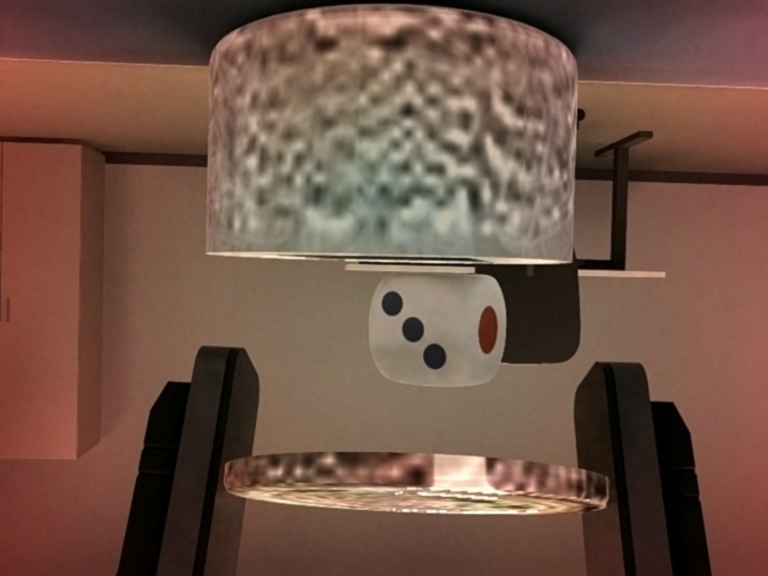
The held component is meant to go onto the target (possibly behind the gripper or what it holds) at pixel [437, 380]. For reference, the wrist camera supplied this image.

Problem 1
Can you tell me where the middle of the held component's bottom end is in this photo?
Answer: (414, 477)
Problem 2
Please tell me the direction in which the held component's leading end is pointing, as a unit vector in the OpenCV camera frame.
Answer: [0.04, -0.94, 0.34]
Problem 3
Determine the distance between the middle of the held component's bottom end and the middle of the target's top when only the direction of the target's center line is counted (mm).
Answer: 15.2
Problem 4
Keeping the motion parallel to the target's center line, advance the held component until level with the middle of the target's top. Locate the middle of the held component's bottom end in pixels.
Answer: (417, 382)
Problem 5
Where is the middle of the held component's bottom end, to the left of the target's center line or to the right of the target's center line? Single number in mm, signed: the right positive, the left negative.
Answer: -3.3
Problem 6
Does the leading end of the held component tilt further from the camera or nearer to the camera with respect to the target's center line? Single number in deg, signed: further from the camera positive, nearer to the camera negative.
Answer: 20.9
